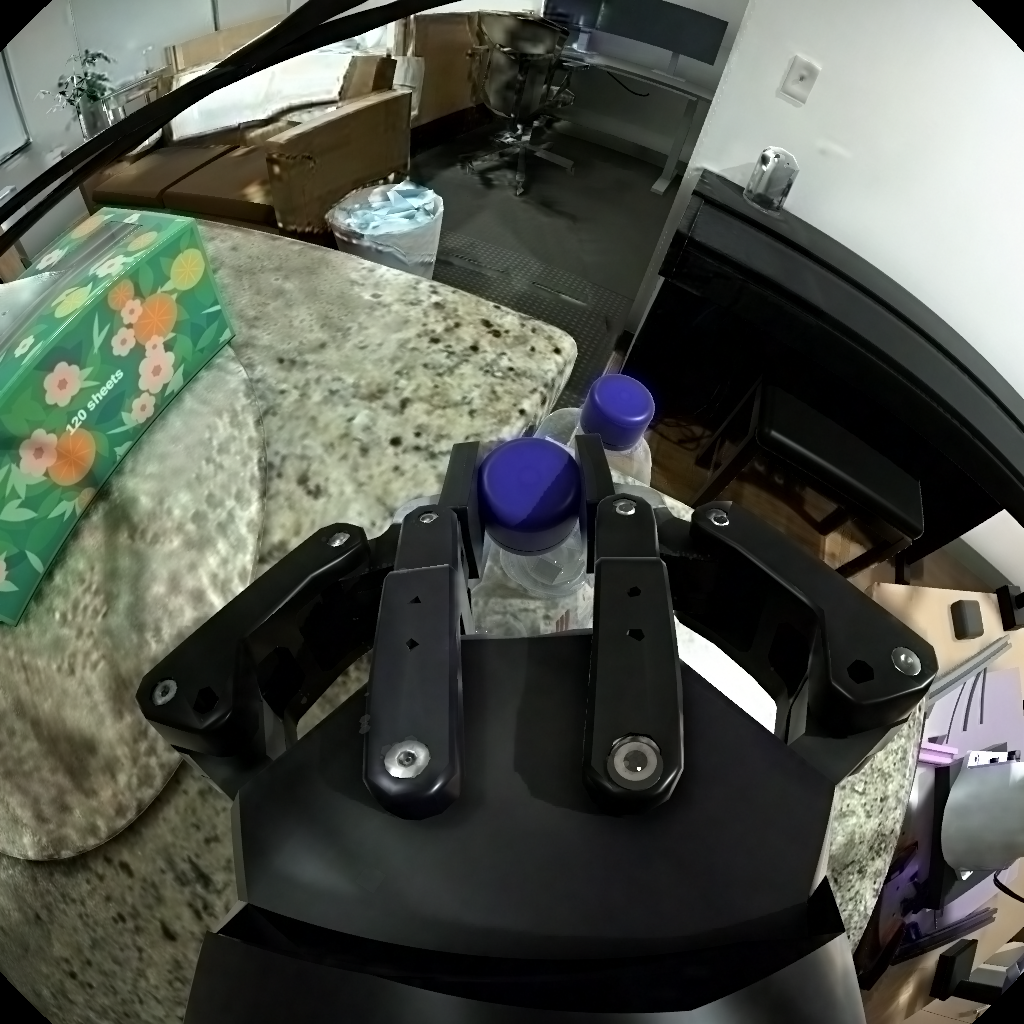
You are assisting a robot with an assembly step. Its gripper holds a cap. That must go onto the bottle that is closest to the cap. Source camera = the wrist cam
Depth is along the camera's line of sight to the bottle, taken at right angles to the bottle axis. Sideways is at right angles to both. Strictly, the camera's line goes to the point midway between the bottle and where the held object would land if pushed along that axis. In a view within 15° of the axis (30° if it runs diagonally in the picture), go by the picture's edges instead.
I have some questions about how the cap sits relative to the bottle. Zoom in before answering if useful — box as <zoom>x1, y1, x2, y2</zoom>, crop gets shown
<zoom>430, 390, 670, 630</zoom>
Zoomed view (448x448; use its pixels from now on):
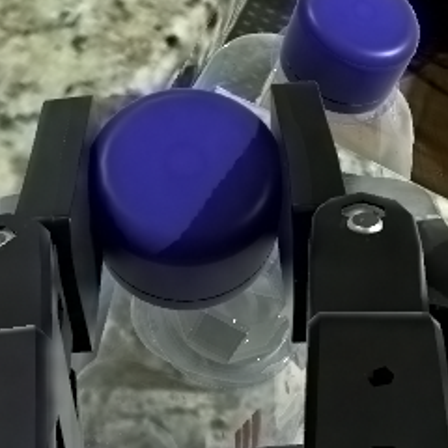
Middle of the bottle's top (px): [249, 272]
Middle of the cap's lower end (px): [186, 226]
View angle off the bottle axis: 27°
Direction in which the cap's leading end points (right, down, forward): [0.04, 0.45, 0.89]
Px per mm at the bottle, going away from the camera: 4.9
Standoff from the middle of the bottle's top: 17.7 mm
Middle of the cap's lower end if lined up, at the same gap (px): [273, 229]
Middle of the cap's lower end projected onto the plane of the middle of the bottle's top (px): [169, 270]
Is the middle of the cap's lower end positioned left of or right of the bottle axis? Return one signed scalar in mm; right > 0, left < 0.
-13.2
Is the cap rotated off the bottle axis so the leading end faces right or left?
Right
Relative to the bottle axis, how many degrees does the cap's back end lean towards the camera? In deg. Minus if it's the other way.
4
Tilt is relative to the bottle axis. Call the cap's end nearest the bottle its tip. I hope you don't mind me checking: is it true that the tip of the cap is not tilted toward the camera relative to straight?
Yes
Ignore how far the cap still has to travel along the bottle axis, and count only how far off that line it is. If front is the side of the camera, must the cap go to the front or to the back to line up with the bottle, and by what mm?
To the back, 6.4 mm.
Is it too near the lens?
Yes
